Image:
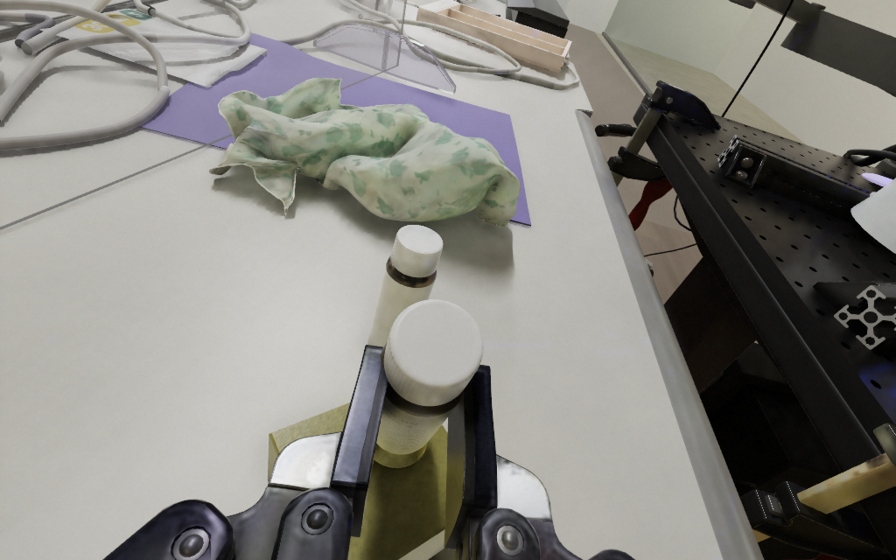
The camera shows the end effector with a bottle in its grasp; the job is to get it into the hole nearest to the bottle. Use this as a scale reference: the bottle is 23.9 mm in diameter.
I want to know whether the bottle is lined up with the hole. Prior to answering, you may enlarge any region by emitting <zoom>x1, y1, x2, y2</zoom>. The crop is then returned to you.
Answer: <zoom>240, 180, 560, 500</zoom>
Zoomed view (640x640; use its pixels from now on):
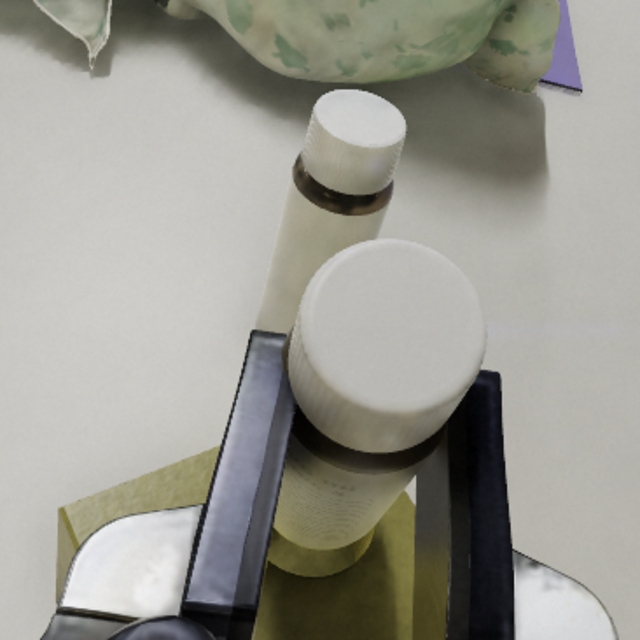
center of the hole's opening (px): (311, 511)
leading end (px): (323, 483)
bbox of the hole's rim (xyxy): [244, 453, 375, 576]
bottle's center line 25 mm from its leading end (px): (339, 447)
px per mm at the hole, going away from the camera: 4.9
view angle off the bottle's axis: 13.5°
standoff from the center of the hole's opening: 9.6 mm
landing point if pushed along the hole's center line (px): (312, 509)
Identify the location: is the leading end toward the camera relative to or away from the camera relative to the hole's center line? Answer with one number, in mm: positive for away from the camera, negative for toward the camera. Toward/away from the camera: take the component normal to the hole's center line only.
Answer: 0.5
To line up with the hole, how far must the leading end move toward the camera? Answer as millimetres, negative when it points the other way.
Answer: 0.5
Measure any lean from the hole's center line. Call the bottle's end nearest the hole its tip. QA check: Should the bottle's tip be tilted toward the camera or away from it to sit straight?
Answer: The tip should be tilted 19.0° toward the camera.
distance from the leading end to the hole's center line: 0.6 mm
